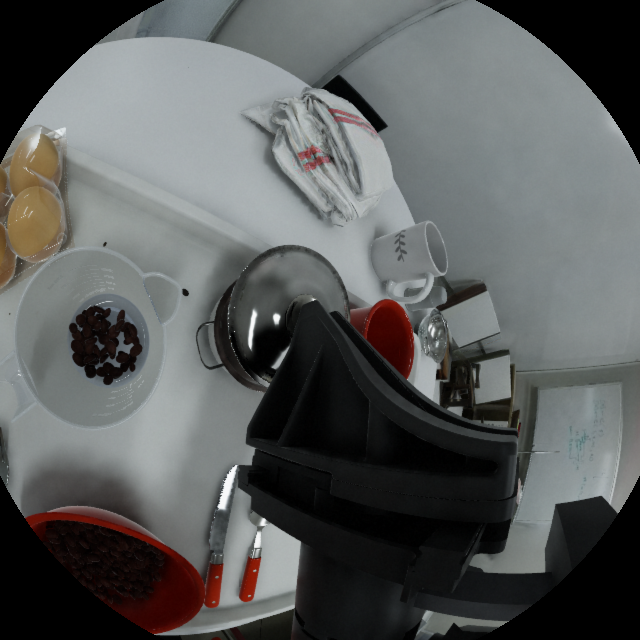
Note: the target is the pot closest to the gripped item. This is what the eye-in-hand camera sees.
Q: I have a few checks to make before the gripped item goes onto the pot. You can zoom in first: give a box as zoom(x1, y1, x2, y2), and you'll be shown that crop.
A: zoom(130, 230, 370, 470)
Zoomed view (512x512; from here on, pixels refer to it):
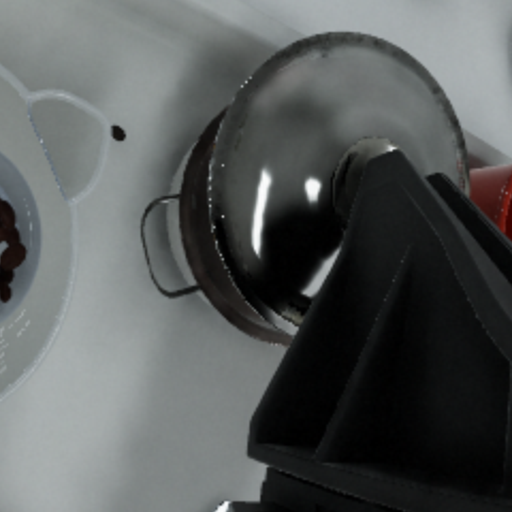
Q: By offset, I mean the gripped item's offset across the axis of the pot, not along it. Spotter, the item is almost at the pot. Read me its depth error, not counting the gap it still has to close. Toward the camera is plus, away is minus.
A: +8.3 mm
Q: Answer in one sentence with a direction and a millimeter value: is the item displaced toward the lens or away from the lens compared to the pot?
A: It is displaced 8.3 mm toward the lens.
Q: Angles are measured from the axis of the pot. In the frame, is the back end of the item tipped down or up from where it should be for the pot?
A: down
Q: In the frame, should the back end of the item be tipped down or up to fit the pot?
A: up
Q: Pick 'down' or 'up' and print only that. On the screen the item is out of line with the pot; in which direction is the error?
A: up
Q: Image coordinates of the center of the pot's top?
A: (307, 214)
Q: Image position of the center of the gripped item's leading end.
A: (360, 190)
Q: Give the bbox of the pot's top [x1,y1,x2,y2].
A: [178, 83, 408, 347]
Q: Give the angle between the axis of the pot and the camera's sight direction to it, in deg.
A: 31°
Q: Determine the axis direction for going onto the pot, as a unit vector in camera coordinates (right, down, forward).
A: [-0.66, 0.09, 0.75]
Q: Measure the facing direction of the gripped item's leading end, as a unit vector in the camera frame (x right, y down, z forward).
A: [-0.65, -0.03, 0.76]
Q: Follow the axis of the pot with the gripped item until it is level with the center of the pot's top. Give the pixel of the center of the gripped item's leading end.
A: (286, 201)
